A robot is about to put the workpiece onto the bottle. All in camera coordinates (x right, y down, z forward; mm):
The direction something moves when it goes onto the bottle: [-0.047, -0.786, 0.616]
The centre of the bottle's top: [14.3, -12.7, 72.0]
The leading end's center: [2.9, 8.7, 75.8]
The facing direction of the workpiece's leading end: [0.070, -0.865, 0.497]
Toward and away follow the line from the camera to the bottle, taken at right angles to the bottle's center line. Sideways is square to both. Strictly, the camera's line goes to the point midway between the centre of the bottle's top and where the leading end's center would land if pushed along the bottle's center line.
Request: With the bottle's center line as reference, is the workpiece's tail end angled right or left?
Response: left
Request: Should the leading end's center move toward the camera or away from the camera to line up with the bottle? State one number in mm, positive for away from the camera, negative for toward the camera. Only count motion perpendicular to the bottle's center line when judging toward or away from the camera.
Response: -13.7
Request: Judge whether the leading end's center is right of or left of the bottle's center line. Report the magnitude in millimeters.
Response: left, 14.9 mm
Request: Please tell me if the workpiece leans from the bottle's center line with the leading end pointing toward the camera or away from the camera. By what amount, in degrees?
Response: toward, 7°
